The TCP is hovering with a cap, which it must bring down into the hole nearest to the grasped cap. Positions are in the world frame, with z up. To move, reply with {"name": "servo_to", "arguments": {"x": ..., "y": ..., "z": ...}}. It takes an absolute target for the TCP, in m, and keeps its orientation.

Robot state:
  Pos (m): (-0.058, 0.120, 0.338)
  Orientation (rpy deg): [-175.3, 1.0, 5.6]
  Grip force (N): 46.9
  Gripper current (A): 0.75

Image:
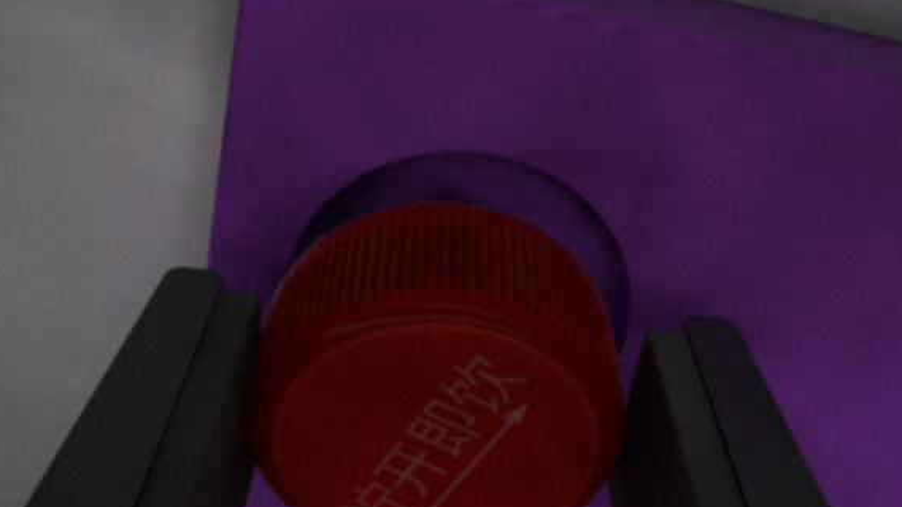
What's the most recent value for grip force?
46.9 N
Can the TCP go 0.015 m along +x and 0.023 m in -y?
{"name": "servo_to", "arguments": {"x": -0.043, "y": 0.097, "z": 0.338}}
